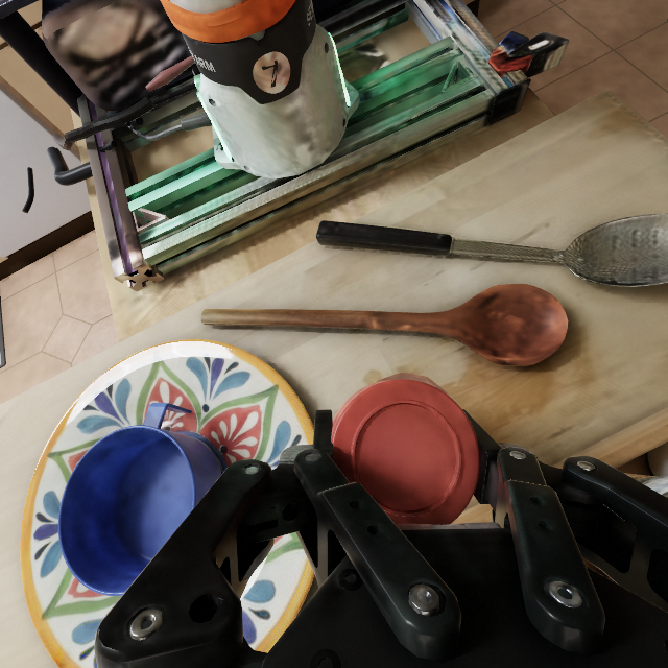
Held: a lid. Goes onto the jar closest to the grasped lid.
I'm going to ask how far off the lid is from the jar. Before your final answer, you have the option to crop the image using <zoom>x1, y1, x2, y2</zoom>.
<zoom>220, 270, 550, 600</zoom>
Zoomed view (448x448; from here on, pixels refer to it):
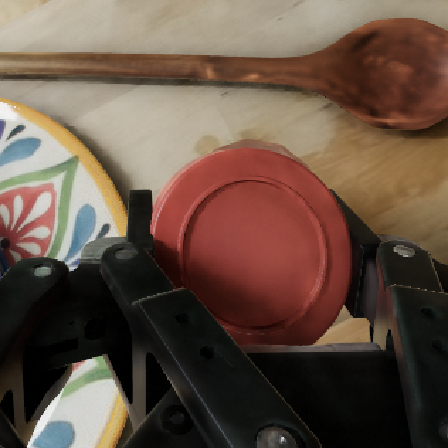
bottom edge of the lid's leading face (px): (241, 344)
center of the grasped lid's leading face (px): (238, 242)
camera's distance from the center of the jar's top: 18.9 cm
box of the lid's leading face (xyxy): [145, 149, 330, 343]
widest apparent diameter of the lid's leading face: 196 px
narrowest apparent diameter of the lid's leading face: 183 px

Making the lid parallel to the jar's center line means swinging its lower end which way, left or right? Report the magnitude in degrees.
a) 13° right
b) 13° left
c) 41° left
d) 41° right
a

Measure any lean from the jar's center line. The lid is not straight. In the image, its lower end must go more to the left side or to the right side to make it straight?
right

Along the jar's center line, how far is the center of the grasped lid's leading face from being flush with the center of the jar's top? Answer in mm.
Can't tell exactly when looking along the axis: roughly 22 to 42 mm. A look from the side would help.
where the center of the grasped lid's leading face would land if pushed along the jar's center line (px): (241, 244)
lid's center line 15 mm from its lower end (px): (249, 249)
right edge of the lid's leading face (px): (330, 240)

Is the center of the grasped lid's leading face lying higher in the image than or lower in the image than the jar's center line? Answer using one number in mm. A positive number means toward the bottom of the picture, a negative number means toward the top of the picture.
13.5
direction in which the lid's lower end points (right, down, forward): [-0.03, 0.20, 0.98]

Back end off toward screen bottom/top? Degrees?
Toward screen bottom, 7°

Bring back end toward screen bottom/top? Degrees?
Toward screen top, 7°
